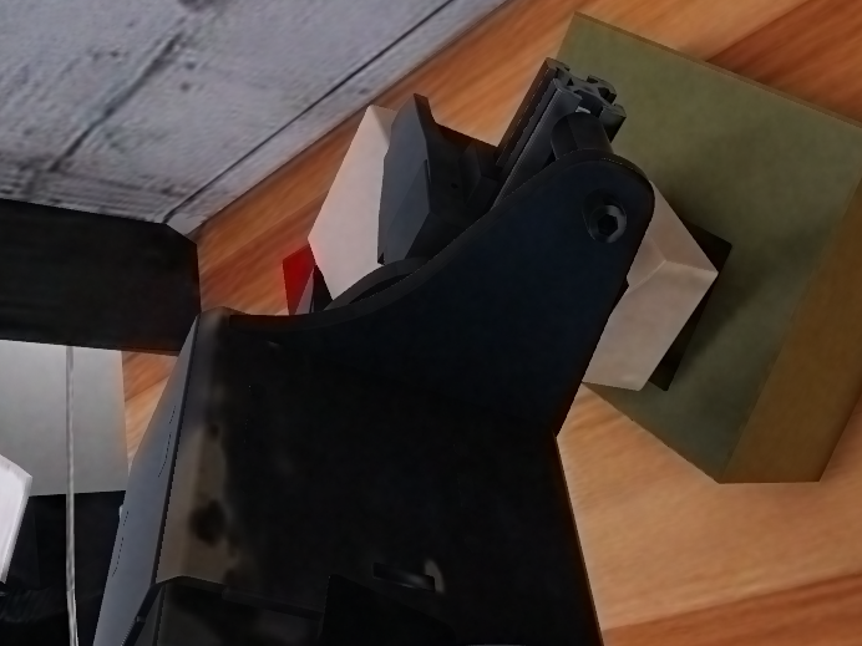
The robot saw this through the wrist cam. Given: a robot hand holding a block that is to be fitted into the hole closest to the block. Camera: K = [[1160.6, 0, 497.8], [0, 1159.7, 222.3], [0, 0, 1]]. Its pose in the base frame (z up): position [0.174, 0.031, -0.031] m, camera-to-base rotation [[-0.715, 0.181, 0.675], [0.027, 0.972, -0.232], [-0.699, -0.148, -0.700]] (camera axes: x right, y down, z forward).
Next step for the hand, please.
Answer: Swing the block's tail end 14° closer to the camera, pivoting on its leading end. Twist it 16° counterclockwise, as seen from its tail end. Shift the block 6 mm farther from the camera. Then push it straight in.

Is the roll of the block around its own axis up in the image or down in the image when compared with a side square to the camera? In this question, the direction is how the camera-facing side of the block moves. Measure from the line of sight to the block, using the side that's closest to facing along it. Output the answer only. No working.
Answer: Down

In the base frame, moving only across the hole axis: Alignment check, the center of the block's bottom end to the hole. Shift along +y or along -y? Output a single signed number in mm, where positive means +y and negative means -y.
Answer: -1

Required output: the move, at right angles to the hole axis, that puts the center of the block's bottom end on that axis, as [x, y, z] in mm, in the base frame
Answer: [5.8, -1.4, 0.0]

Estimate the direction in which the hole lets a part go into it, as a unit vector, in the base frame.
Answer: [0.00, 0.00, -1.00]

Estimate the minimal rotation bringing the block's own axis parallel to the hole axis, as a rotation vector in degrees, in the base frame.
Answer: [-5, -13, 0]
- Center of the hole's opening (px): (641,286)
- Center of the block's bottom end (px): (646,285)
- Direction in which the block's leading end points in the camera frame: [0.85, 0.18, 0.50]
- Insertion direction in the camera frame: [0.70, 0.15, 0.70]
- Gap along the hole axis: 6 mm
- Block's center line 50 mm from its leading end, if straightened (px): (461,252)
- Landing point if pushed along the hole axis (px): (665,289)
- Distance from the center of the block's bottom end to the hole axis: 6 mm
